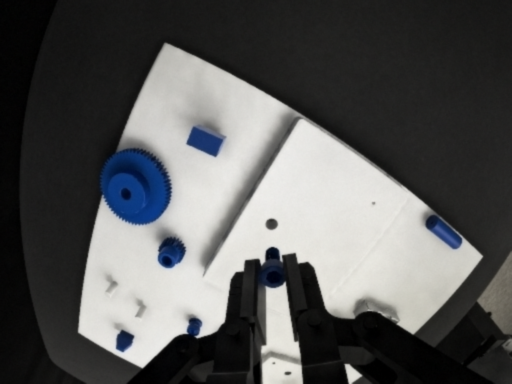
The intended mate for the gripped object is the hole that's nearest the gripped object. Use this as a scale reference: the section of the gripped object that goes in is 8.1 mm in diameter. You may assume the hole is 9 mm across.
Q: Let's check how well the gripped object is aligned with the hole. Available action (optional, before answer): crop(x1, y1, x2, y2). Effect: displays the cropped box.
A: crop(200, 200, 310, 310)
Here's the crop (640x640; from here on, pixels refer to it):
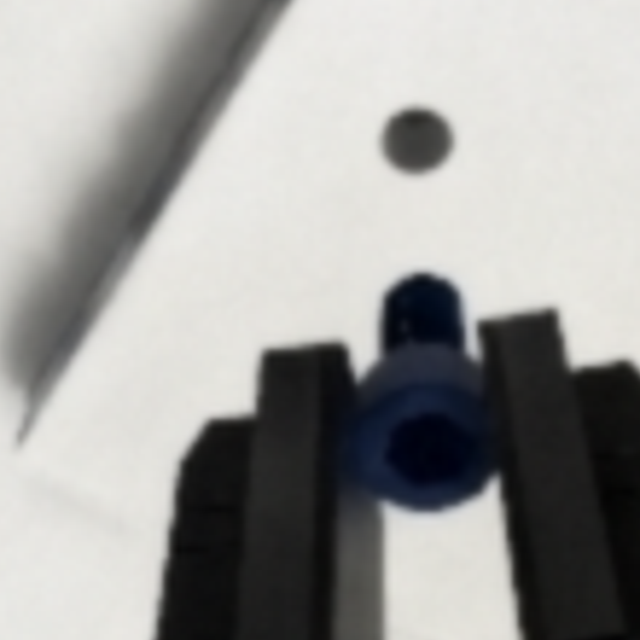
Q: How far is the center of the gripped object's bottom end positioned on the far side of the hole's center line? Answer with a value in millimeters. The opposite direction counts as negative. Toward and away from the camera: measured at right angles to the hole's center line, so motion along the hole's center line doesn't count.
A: -2
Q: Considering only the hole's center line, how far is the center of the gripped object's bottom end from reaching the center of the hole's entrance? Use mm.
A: 43 mm
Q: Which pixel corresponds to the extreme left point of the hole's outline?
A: (380, 143)
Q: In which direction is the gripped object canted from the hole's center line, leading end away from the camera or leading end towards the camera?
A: away
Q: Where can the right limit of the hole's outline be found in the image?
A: (452, 138)
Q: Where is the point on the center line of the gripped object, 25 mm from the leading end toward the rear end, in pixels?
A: (427, 432)
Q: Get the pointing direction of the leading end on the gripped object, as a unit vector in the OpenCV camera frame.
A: [0.04, -0.20, 0.98]
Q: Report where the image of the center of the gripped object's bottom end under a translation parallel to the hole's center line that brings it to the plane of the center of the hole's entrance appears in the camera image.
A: (411, 123)
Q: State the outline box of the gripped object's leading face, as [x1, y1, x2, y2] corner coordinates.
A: [380, 271, 462, 345]
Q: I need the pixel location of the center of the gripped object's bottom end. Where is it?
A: (421, 308)
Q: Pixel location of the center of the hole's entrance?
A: (416, 141)
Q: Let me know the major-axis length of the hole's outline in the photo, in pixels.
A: 71 px
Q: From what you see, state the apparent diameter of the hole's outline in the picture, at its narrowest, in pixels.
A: 64 px
